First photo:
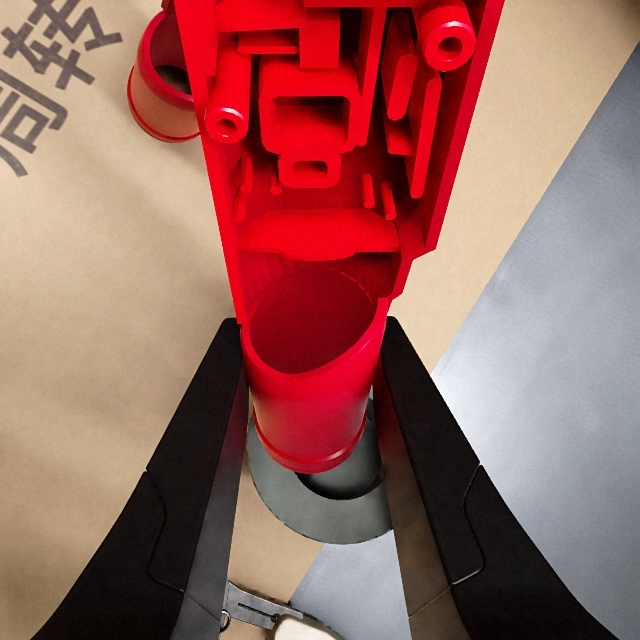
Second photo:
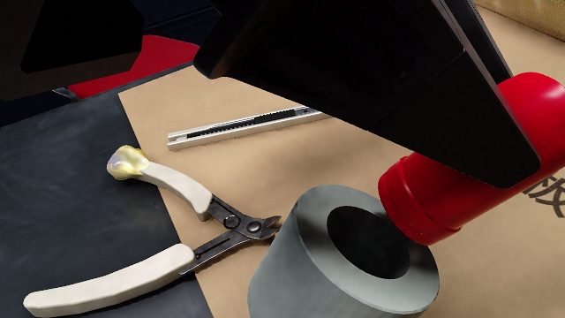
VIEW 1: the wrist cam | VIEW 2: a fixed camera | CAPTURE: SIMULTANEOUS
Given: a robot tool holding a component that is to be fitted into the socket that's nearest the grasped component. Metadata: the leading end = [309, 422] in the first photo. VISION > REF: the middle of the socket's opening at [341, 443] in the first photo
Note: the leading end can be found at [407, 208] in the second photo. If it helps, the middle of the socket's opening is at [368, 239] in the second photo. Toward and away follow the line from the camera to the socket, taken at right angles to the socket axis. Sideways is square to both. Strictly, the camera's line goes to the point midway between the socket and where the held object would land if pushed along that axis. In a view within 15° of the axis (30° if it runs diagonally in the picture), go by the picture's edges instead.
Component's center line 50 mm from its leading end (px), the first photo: [311, 314]
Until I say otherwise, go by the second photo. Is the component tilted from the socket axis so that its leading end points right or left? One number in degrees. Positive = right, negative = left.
-15
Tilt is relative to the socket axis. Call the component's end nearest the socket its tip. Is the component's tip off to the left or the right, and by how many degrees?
The left, 15°
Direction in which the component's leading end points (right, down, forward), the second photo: [-0.58, 0.57, 0.57]
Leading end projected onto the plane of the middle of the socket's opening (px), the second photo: [386, 235]
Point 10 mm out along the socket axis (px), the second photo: [385, 218]
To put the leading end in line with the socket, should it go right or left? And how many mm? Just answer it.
Left, 3 mm
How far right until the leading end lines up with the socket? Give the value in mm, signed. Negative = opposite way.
-3
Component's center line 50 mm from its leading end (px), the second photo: [558, 105]
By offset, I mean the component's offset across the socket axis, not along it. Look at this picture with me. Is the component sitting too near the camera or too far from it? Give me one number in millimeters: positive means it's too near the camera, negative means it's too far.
-9 mm
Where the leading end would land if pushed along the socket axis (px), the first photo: [310, 428]
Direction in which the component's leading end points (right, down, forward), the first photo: [-0.02, 0.53, 0.85]
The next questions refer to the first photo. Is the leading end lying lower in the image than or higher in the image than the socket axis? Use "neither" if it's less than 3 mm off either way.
Higher
